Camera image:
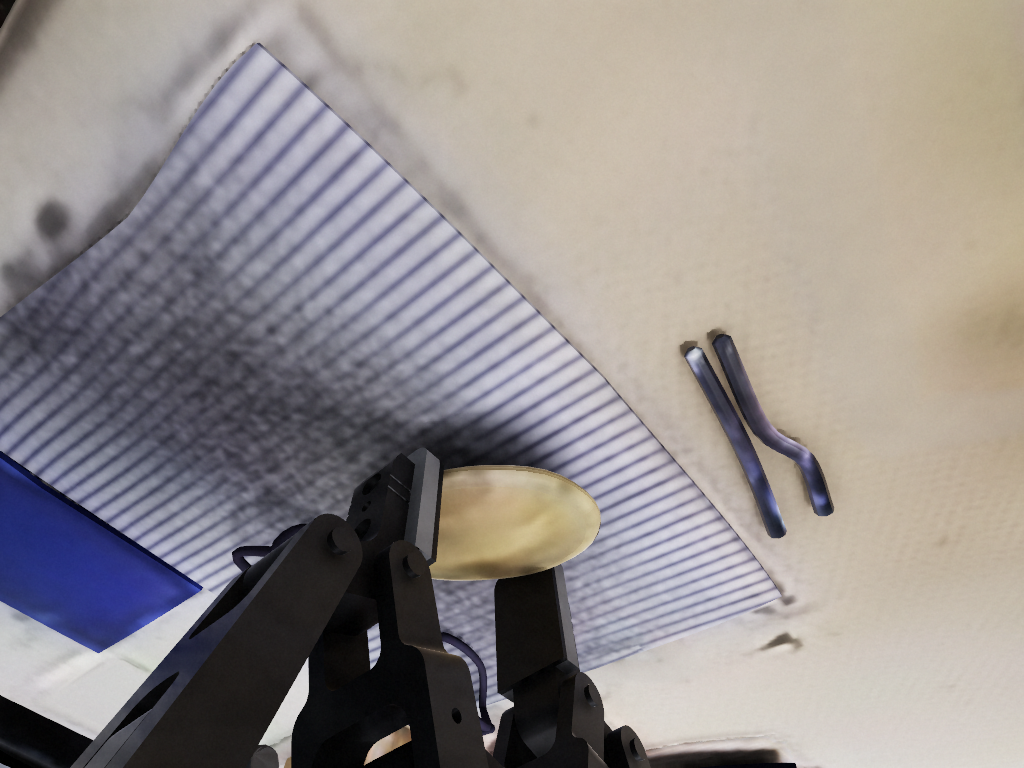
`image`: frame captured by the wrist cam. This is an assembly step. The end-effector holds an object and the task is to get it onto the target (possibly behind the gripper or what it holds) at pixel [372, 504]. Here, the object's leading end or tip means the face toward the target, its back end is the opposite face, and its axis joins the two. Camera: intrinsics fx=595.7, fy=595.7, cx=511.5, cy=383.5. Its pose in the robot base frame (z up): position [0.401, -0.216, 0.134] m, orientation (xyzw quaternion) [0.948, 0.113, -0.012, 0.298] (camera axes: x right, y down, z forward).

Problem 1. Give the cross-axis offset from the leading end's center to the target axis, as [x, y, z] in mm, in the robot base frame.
[-33.2, -15.5, 0.0]
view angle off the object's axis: 57 deg

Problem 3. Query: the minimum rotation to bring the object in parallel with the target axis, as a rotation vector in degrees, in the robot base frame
[-9, 4, 0]
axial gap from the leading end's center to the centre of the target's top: 11 mm
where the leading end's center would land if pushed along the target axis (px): (481,493)
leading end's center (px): (477,519)
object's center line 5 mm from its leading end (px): (473,533)

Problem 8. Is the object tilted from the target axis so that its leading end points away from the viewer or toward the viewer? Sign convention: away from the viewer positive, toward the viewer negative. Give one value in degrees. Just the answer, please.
-9

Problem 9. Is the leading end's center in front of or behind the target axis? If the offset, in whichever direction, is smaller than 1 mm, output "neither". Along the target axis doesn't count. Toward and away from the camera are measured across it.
in front

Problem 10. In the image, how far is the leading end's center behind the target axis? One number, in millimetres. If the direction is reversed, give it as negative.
-18

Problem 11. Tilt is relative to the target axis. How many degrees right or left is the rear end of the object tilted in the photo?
3° left.

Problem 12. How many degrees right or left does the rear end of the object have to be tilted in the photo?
3° right.

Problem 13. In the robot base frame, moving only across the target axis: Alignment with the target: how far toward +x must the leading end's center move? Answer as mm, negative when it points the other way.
-33

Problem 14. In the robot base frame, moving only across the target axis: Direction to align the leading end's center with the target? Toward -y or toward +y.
-y
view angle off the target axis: 49 deg

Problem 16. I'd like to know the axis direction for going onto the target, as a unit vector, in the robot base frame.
[0.00, 0.00, -1.00]
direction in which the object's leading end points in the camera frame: [0.18, -0.66, 0.73]
